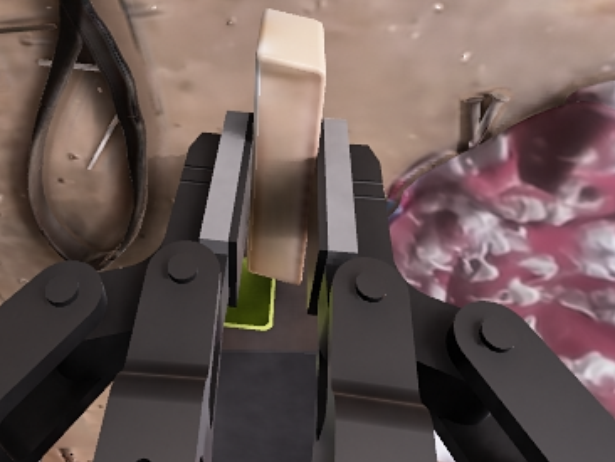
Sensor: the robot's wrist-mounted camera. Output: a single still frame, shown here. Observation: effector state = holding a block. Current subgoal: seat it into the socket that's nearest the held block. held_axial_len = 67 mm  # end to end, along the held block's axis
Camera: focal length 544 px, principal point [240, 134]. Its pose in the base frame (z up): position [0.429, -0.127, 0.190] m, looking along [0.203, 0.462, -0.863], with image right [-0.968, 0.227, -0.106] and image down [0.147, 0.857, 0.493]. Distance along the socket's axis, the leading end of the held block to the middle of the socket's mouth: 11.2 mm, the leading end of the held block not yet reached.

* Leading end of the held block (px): [276, 253]
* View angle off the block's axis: 38°
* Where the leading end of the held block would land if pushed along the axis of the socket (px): [279, 284]

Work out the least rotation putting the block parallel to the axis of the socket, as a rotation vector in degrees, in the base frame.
[10, -1, 9]

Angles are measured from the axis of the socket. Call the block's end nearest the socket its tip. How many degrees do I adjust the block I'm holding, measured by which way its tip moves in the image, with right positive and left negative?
7°

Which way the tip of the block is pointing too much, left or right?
It points too much to the left.

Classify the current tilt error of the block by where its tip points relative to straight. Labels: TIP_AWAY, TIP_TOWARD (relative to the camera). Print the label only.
TIP_AWAY

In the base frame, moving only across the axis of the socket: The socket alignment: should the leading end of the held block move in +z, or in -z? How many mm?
+z, 1.5 mm

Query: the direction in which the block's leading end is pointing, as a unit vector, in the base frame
[0.27, 0.95, -0.17]

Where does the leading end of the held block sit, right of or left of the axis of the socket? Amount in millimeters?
Right, 12.1 mm

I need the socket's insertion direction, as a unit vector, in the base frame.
[0.11, 0.99, 0.00]
